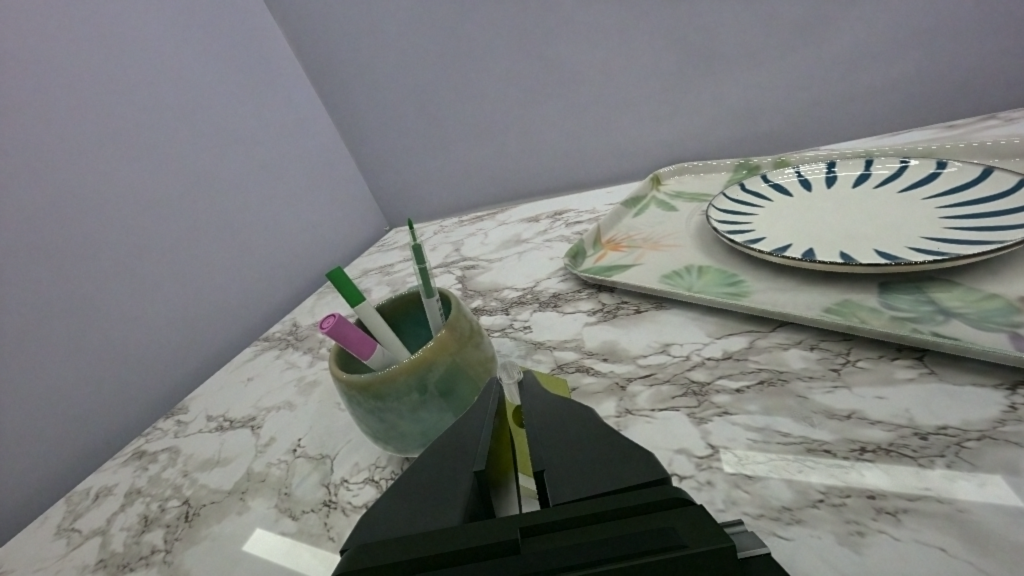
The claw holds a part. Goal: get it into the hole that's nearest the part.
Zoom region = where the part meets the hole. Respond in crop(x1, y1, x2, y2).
crop(450, 300, 590, 440)
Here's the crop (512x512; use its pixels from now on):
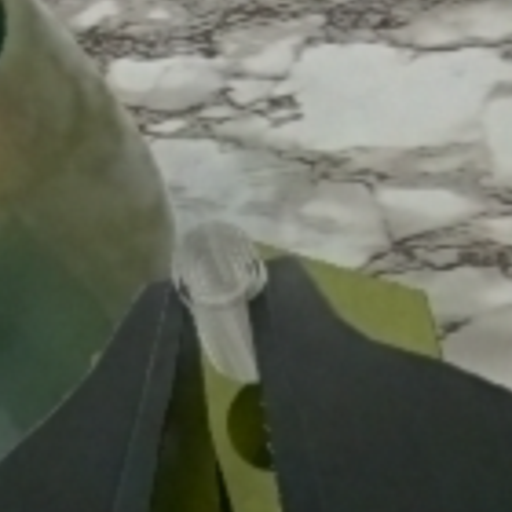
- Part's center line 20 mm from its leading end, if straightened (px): (225, 269)
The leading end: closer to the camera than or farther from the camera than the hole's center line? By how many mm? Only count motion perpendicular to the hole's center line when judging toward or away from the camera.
1.7 mm farther
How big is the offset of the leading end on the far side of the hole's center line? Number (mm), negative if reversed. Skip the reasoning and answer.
1.7
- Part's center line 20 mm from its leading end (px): (233, 308)
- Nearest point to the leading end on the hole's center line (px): (253, 351)
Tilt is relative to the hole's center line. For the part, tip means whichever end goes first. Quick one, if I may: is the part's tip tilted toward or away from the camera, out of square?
Away
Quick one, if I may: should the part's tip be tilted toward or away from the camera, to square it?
Toward
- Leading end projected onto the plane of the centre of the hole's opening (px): (269, 410)
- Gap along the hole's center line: 24.8 mm
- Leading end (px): (247, 339)
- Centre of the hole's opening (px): (274, 421)
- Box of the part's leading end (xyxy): [206, 298, 288, 382]
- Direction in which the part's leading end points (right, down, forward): [0.09, 0.47, 0.88]
